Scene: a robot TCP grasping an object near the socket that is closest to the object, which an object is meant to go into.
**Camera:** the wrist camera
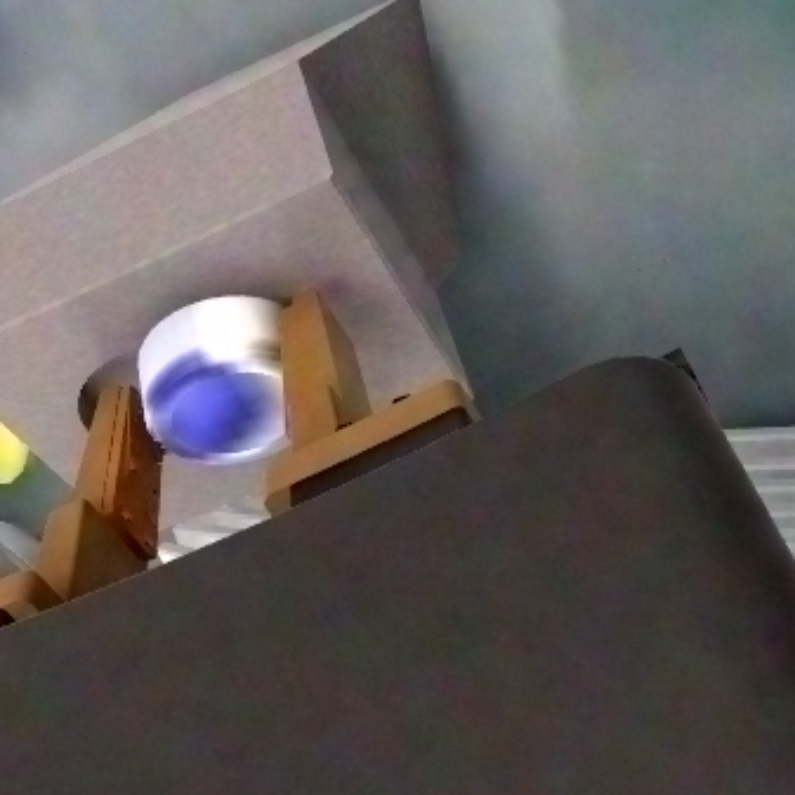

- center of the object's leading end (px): (224, 356)
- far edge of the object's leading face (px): (231, 409)
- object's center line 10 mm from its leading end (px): (233, 399)
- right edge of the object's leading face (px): (310, 342)
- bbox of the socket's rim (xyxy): [77, 344, 250, 454]
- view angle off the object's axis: 49.4°
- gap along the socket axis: 2.7 mm
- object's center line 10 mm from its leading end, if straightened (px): (232, 398)
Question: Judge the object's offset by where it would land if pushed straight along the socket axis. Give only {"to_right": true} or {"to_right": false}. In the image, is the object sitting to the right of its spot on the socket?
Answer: {"to_right": true}
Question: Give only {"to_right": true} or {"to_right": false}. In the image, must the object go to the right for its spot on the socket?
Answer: {"to_right": false}
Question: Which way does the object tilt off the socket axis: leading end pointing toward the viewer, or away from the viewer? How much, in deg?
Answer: 0.2° toward
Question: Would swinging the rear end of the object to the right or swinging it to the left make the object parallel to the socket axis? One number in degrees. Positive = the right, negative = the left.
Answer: -0.3
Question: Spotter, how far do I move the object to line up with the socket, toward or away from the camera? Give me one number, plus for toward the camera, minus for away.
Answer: -13.9 mm
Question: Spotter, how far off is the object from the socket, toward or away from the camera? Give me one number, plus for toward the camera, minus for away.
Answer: +13.9 mm
